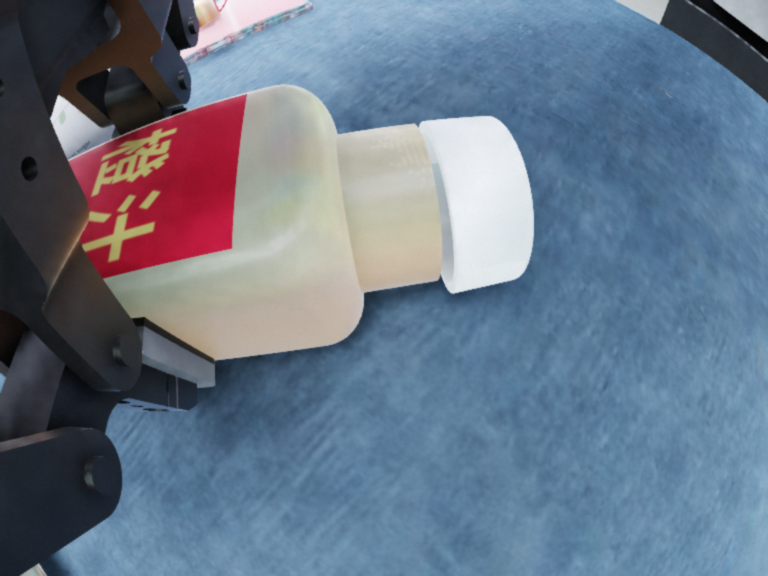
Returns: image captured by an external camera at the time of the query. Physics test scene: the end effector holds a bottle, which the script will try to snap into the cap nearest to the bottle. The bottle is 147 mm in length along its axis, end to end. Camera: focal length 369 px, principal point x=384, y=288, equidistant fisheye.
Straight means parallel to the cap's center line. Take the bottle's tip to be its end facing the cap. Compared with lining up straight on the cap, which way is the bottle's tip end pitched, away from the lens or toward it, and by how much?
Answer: Away from the lens, 2°
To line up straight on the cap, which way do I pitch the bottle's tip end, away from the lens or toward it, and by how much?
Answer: Toward the lens, 2°
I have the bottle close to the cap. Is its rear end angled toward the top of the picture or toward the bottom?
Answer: Top
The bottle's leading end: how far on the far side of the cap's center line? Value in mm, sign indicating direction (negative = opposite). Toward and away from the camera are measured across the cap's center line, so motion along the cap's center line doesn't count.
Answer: -2
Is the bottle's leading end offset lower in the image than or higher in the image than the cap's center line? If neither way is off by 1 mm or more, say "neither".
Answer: higher
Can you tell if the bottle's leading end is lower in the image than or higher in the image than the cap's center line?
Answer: higher
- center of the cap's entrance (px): x=435, y=207
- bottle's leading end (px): x=423, y=202
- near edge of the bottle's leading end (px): x=438, y=199
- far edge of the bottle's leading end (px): x=413, y=204
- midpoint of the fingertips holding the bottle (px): x=180, y=277
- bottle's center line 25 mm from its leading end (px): x=311, y=220
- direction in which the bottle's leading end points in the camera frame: [0.99, -0.16, 0.01]
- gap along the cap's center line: 3 mm
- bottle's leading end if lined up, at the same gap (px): x=423, y=209
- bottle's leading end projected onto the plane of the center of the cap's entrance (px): x=435, y=200
